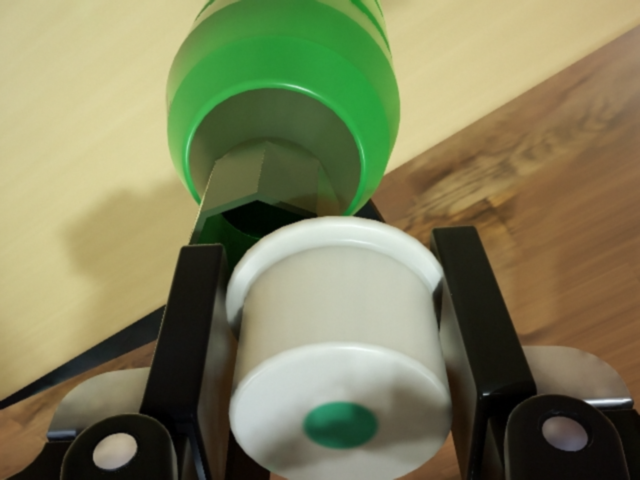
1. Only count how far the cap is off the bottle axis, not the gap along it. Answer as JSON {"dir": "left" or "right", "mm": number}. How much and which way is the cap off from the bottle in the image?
{"dir": "right", "mm": 13.9}
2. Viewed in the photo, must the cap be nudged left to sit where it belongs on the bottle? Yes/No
Yes
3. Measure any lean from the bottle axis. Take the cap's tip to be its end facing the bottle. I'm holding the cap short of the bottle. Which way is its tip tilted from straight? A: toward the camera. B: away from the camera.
A
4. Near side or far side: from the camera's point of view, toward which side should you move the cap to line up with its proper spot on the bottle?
Far side
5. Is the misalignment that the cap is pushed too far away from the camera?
No
